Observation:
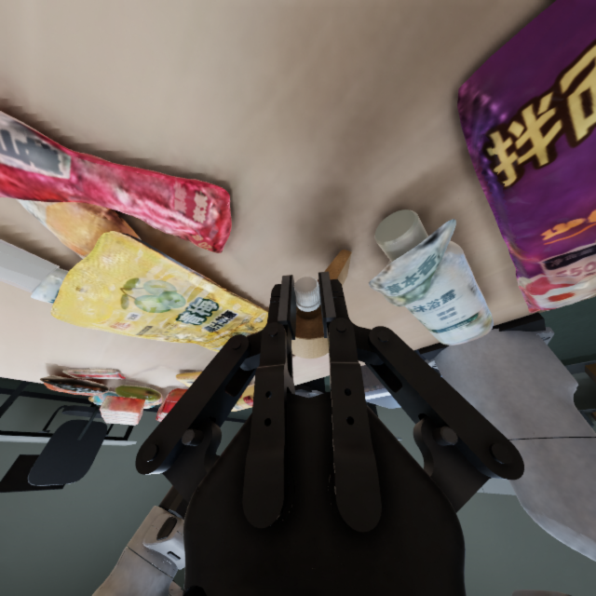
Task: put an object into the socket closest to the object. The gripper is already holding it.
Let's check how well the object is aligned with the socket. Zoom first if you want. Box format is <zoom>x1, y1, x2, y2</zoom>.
<zoom>260, 270, 360, 370</zoom>
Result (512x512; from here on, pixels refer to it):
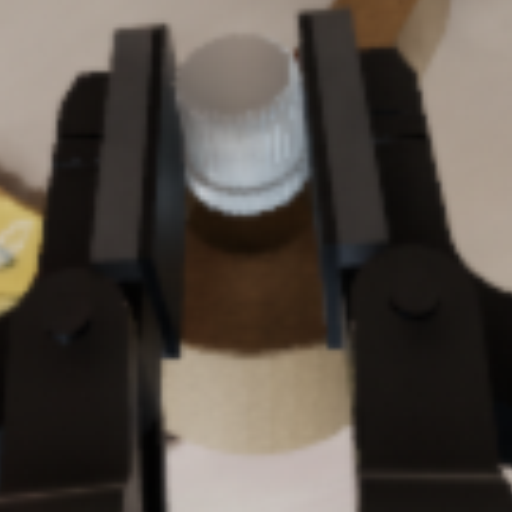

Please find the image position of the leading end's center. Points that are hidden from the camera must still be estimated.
[248, 164]

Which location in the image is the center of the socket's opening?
[248, 195]

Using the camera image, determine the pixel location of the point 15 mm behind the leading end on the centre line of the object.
[239, 88]

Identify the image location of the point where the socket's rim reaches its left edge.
[177, 197]

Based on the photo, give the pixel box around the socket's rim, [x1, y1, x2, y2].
[178, 140, 319, 255]

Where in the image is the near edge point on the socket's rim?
[250, 255]

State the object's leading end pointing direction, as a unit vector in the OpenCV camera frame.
[0.12, 0.66, 0.74]

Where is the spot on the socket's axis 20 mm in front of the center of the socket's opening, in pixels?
[246, 108]

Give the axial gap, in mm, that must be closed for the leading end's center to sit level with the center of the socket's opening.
15.3 mm

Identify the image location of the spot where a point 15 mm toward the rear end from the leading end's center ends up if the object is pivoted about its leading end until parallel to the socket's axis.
[246, 90]

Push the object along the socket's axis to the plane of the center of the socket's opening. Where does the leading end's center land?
[250, 228]

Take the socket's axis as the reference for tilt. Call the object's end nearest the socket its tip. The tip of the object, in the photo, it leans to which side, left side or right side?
right

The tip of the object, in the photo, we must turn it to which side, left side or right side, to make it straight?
left

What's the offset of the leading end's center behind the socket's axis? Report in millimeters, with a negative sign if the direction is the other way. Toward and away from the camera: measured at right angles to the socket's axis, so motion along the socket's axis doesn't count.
-6.3

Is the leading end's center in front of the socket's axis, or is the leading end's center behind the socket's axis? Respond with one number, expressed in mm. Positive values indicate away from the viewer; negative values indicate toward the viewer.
-6.3
